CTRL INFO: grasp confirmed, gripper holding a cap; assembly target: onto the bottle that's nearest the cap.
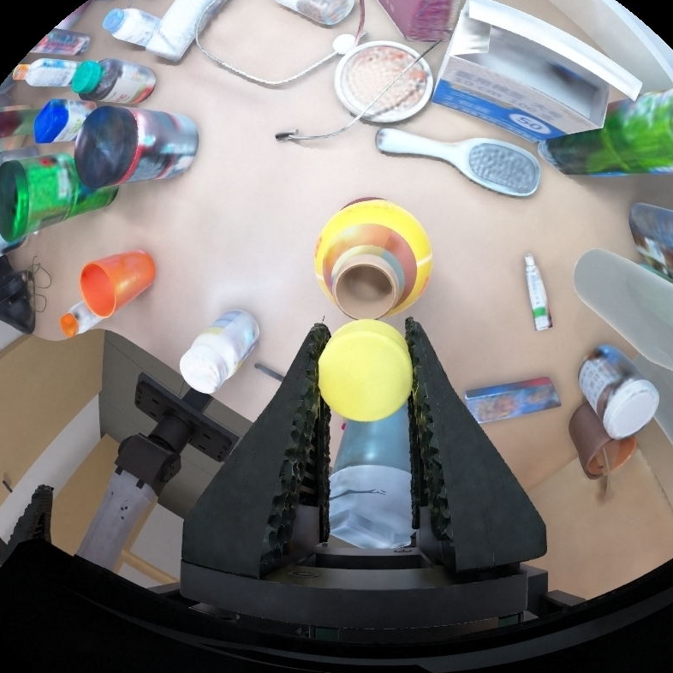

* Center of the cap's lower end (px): (367, 362)
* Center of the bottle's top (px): (364, 292)
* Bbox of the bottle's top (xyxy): [333, 261, 396, 321]
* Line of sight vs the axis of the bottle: 19°
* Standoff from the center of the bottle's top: 24 mm
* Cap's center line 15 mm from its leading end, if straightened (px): (363, 387)
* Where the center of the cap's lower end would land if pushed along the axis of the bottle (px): (371, 331)
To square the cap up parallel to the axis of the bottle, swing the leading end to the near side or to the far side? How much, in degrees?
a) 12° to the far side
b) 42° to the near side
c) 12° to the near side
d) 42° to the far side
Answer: c
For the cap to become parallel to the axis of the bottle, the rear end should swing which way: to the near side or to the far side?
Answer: Far side
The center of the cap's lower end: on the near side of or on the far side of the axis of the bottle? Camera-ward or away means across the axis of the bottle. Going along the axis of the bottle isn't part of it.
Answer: Far side
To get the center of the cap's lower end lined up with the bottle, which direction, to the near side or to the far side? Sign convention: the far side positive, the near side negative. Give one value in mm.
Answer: -16
